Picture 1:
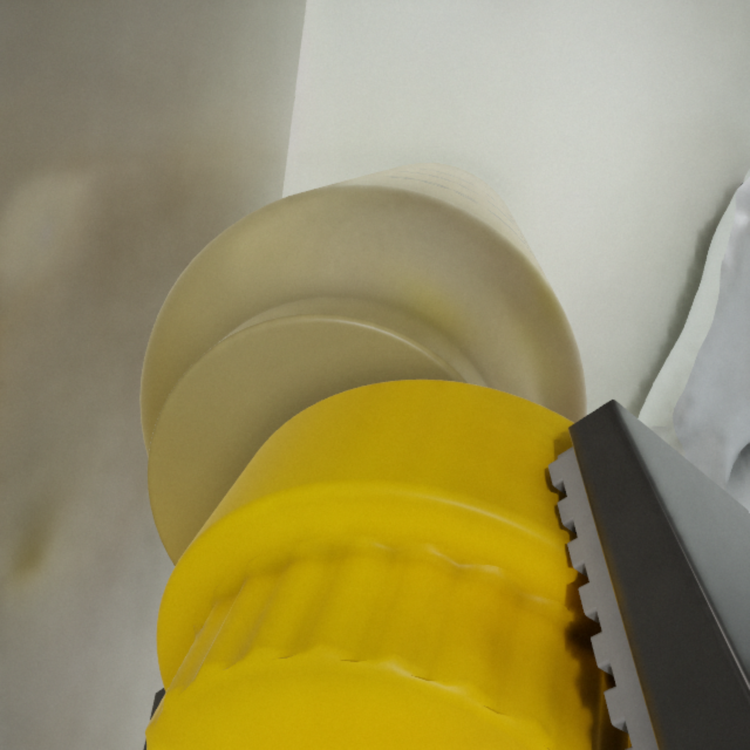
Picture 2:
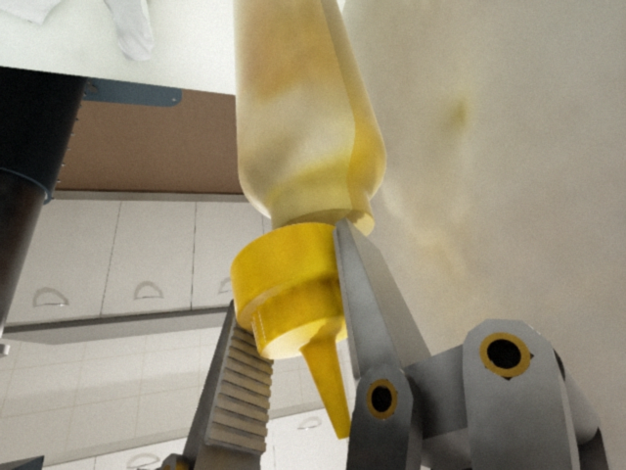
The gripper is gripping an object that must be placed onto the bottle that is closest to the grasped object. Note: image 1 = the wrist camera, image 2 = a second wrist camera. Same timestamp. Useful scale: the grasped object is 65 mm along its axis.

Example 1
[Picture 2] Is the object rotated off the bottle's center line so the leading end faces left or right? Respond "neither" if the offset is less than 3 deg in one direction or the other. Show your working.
Leading end at (292, 262)
50 mm back along its center line: (330, 385)
If it were straight, that would be at (307, 391)
The difference has a component of 24.6 px right
At about 2.85 px/mm, that's 24.6 / 2.85 = 8.6 mm
Its rear end leans asin(8.6 / 50) = 10° that way, so its leading end points left
=> left

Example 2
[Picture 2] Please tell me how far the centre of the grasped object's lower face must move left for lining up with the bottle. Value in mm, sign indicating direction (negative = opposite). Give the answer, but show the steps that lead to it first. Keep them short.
Leading end at (292, 262), bottle at (324, 235)
Gap along the axis ≈ 13.3 mm
Pushed straight on, it lands at (289, 235)
Its miss has a component of 34.0 px left
Scale that way ≈ 2.11 px/mm
Offset = 34.0 / 2.11 = 16.1 mm
=> -16.1

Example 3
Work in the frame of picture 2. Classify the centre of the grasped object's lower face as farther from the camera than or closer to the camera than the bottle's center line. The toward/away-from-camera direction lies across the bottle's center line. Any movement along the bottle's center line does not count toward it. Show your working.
Picture 2: leading end at (292, 262), bottle at (324, 235)
Picture 1: leading end at (445, 581), bottle at (323, 497)
Let g be the gap along the axis, d the offset away from picture 2's camera, and s the offset to the right in picture 2
s ≈ -16.1 mm
In picture 2 it looks 9.3 mm out along the axis: 0.92 g + 0.4 d + 0.03 s = 9.3
In picture 1 it looks 3.5 mm out along the axis: 0.43 g - 0.79 d + 0.44 s = 3.5
Solving: g = 13.3 mm, d = -6.2 mm
=> closer

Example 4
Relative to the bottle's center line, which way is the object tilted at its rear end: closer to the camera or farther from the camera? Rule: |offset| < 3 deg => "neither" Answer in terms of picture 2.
closer
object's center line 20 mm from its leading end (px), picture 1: (407, 715)
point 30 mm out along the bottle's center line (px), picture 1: (272, 618)
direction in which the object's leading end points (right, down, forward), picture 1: [0.26, -0.44, 0.86]
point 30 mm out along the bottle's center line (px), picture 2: (334, 297)
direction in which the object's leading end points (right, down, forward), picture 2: [-0.30, -0.78, 0.56]
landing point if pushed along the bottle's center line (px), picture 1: (448, 531)
